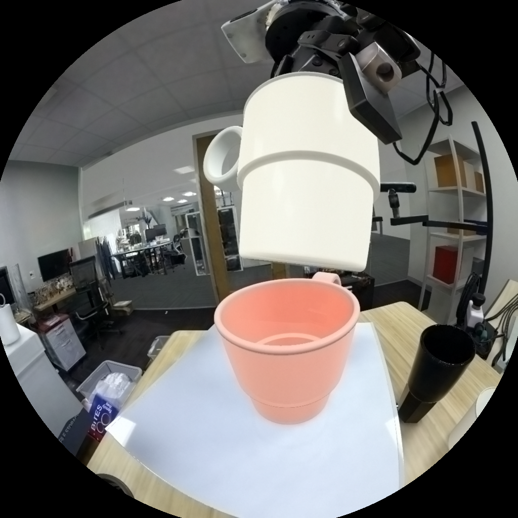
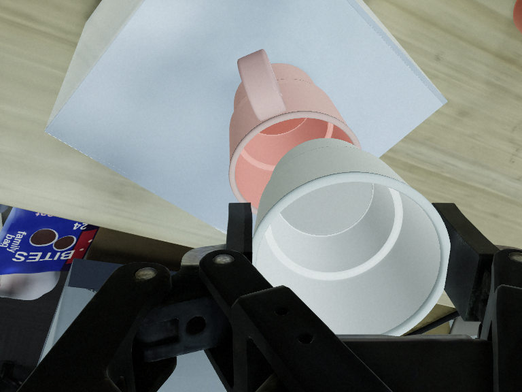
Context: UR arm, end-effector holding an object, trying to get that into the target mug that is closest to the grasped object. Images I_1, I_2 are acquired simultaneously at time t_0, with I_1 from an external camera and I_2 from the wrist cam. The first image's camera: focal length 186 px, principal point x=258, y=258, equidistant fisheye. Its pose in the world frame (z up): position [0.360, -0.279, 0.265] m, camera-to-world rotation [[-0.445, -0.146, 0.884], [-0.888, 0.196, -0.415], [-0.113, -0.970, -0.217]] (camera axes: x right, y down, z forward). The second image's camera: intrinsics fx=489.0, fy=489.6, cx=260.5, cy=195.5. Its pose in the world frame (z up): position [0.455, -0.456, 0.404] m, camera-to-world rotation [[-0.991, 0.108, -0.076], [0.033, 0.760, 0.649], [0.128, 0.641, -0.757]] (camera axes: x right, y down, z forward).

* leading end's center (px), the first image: x=301, y=265
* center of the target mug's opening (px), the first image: x=286, y=302
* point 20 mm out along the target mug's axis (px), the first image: x=282, y=256
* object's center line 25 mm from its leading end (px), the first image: x=307, y=201
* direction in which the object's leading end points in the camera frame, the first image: [-0.12, 0.99, -0.02]
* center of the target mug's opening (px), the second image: x=296, y=172
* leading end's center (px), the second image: x=322, y=189
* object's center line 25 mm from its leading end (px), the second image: x=330, y=213
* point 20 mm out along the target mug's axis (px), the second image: x=305, y=200
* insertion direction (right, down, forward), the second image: [-0.13, -0.64, 0.76]
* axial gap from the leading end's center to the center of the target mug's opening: 17 mm
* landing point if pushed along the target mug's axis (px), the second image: x=314, y=165
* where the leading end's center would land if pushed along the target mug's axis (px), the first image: x=303, y=306
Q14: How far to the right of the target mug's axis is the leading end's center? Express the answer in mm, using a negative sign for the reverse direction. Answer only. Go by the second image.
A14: 9
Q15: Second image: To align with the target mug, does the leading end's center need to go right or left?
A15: left
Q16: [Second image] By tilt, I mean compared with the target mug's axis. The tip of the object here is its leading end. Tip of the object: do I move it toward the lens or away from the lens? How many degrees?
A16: Toward the lens, 19°
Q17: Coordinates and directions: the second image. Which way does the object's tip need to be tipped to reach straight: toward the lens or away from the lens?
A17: Toward the lens, by 19°.
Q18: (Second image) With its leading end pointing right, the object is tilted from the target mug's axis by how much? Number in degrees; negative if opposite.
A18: 1
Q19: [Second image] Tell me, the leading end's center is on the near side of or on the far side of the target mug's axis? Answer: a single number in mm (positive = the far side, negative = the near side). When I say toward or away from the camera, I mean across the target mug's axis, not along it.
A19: 0
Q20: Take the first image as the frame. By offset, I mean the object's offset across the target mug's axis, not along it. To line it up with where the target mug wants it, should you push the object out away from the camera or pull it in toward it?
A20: Push out
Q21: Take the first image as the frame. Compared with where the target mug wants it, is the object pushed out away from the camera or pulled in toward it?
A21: Pulled in
